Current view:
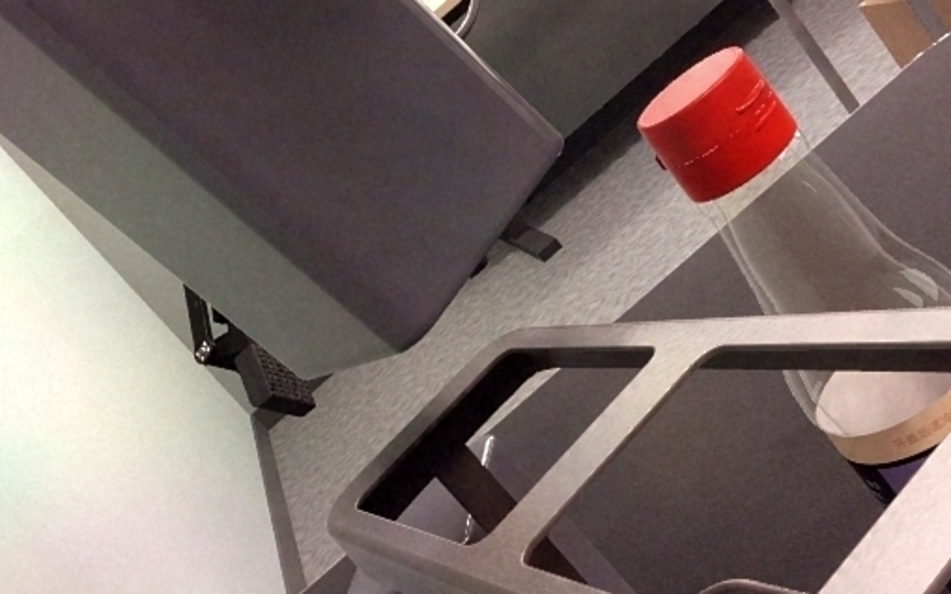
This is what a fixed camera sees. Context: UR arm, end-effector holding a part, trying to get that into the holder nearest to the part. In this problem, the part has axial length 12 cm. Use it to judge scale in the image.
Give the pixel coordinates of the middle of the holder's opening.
(493, 435)
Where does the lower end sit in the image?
(426, 270)
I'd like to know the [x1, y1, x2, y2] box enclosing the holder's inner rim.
[350, 346, 665, 551]
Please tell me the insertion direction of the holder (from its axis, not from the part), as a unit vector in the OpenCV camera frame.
[0.63, 0.72, 0.28]
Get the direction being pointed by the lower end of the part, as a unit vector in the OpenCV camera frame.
[0.73, 0.63, 0.26]
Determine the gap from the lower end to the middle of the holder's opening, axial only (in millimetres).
33 mm
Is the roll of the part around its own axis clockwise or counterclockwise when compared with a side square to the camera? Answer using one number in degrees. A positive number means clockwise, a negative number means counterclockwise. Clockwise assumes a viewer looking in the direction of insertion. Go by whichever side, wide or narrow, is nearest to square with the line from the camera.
-21
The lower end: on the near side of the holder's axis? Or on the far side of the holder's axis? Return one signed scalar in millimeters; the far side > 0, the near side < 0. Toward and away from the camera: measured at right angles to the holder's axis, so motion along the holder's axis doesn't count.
-11
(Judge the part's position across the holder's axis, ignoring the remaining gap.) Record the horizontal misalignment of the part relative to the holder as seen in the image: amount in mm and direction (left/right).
10 mm right
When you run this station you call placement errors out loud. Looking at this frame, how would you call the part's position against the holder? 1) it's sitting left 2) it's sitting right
2
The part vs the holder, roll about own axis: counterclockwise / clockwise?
Counterclockwise
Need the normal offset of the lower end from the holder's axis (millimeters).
15 mm
